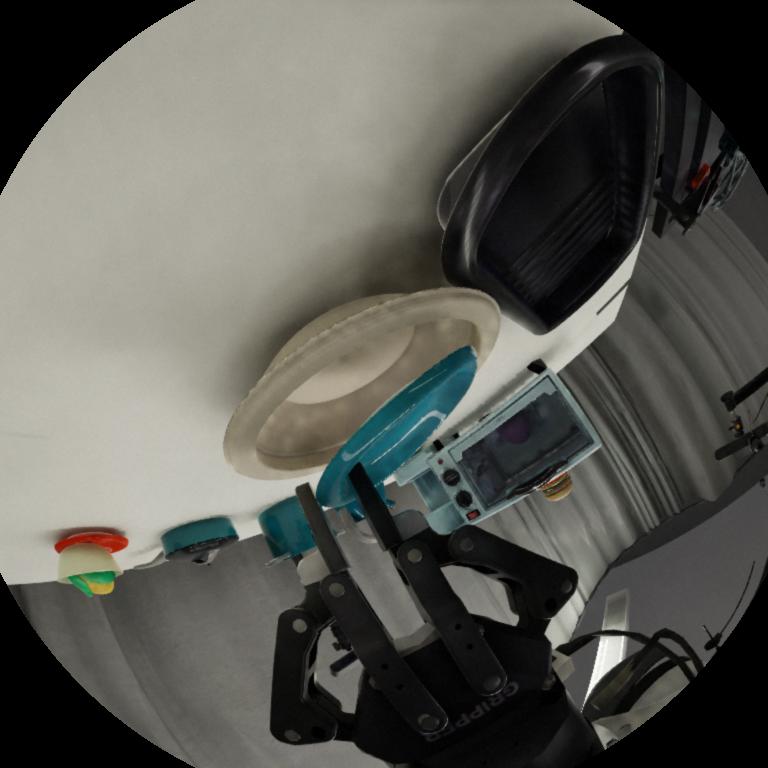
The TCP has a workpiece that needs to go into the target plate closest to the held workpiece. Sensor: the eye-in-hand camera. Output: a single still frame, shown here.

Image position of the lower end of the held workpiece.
(391, 421)
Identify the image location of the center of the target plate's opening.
(382, 410)
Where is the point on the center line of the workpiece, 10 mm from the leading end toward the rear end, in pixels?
(406, 436)
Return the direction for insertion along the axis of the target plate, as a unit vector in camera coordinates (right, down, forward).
[-0.49, -0.79, 0.37]
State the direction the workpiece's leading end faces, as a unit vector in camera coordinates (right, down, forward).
[-0.67, -0.64, 0.37]
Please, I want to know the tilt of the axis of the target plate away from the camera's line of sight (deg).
72°
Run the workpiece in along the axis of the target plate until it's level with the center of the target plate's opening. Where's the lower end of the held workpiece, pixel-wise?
(379, 402)
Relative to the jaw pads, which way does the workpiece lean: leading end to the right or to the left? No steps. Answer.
Left
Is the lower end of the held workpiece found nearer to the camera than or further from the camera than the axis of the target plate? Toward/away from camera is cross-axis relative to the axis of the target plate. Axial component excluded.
Nearer
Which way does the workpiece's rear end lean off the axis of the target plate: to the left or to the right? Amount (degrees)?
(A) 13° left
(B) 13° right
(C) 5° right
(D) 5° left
B
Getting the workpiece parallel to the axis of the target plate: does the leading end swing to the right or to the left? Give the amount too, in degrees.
Right, 13°
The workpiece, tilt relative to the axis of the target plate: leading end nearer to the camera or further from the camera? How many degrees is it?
Further, 1°
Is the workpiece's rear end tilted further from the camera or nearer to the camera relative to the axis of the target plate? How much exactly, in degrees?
Nearer, 1°
